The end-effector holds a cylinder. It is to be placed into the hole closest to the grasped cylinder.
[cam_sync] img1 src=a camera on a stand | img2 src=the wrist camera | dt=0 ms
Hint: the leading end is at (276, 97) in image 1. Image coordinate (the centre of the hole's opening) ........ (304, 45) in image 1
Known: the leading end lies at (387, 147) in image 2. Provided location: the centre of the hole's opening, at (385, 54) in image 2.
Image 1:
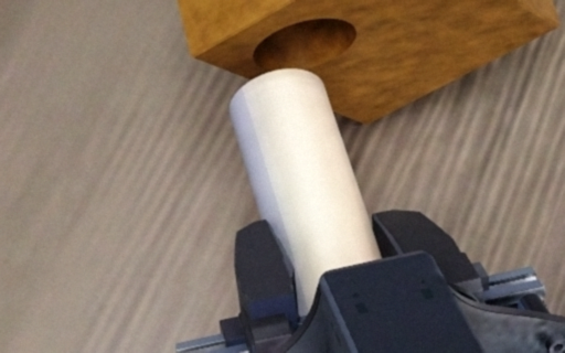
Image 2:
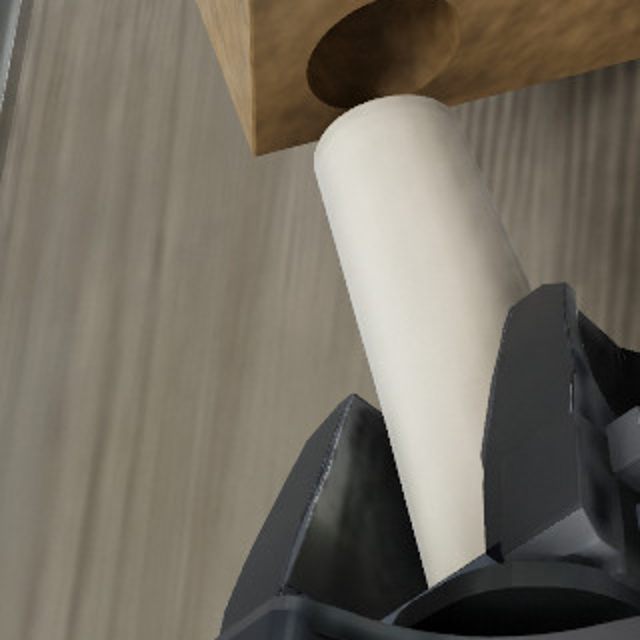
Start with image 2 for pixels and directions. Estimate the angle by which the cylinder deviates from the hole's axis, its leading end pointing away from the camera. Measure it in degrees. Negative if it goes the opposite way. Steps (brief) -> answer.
If it were straight, the cylinder would be seen about 58° from end-on
It's seen about 50° from end-on
Its tail end leans 58 - 50 = 8° nearer to the camera, so its leading end points further from the camera
So: 8
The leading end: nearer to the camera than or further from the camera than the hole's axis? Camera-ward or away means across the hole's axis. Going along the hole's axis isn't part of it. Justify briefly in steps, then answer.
Image 2: leading end at (387, 147), hole at (385, 54)
Image 1: leading end at (276, 97), hole at (304, 45)
Let g be the gap along the axis, d the offset away from image 2's camera, and s the offset to the right in image 2
s ≈ -7.5 mm
In image 2 it looks 16.2 mm out along the axis: 0.8 g + 0.59 d + 0.01 s = 16.2
In image 1 it looks -12.4 mm across the axis (right is positive): -0.66 d + 0.75 s = -12.4
Solving: g = 12.8 mm, d = 10.3 mm
So: further
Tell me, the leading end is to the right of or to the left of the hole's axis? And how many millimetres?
left, 7.5 mm
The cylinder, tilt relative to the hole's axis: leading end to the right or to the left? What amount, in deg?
right, 4°
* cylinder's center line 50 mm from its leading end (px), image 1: (319, 237)
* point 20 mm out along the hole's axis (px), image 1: (321, 104)
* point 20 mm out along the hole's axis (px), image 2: (425, 133)
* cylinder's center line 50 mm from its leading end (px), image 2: (466, 373)
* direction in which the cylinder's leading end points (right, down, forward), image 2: [-0.24, -0.68, 0.69]
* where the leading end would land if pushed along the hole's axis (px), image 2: (364, 98)
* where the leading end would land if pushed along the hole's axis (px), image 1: (266, 60)
